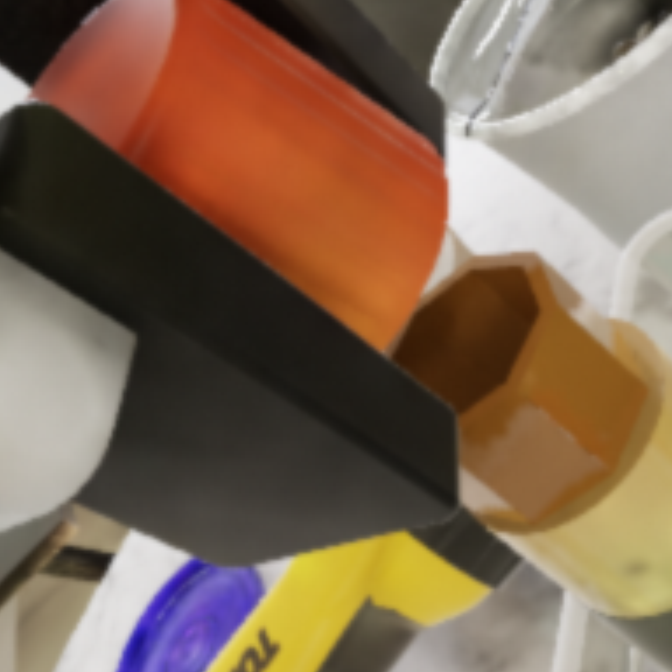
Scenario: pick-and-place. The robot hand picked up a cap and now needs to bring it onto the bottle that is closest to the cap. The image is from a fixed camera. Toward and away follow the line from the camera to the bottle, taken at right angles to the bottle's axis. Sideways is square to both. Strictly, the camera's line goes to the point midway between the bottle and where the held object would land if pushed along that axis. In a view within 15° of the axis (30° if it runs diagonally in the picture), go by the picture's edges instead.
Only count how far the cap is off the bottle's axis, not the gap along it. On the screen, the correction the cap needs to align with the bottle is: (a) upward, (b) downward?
(a) upward

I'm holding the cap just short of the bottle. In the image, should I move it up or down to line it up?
up

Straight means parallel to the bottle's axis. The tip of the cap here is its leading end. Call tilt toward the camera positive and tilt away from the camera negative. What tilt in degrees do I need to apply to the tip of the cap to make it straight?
+8°

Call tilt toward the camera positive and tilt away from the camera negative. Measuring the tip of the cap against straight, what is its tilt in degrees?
-8°

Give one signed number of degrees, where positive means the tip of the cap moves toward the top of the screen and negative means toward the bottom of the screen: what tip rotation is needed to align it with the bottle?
-4

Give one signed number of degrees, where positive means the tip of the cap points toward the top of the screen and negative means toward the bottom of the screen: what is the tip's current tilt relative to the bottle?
4

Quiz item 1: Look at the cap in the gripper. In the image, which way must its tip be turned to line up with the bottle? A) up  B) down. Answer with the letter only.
B

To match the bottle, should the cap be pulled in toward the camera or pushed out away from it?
Pushed out

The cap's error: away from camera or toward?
Toward the camera.

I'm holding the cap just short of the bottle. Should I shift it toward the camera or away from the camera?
I should shift it away from the camera.
